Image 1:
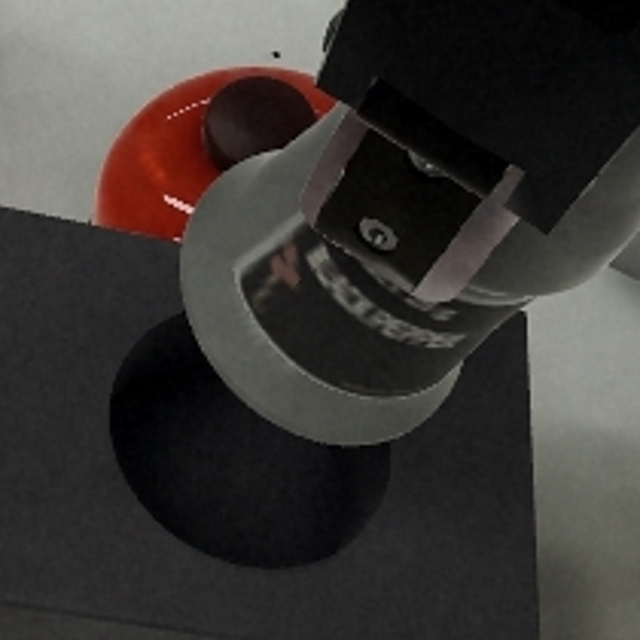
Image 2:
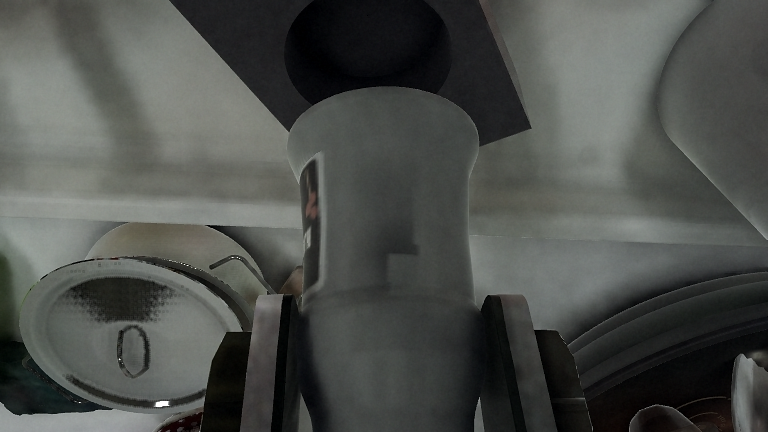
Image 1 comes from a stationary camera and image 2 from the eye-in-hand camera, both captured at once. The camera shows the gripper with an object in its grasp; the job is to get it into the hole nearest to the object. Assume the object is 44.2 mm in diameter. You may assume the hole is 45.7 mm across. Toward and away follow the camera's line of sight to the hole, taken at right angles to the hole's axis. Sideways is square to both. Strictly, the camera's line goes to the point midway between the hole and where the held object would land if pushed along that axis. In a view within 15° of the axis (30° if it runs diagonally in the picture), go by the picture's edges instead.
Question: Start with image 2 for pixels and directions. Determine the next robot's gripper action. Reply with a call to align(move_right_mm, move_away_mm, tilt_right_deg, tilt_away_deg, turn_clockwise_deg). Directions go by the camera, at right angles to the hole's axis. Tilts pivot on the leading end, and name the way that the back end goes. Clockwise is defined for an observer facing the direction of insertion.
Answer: align(-2.7, 2.3, 0, -10, 0)
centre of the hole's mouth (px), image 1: (252, 432)
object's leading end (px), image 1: (321, 299)
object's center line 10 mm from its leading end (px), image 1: (355, 269)
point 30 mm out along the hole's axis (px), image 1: (316, 337)
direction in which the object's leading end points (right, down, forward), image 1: [-0.42, 0.34, 0.84]
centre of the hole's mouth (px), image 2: (368, 61)
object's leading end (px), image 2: (382, 146)
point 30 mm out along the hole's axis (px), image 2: (371, 140)
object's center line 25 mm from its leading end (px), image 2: (386, 244)
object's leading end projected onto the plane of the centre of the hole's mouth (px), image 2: (378, 53)
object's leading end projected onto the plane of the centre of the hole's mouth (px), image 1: (247, 411)
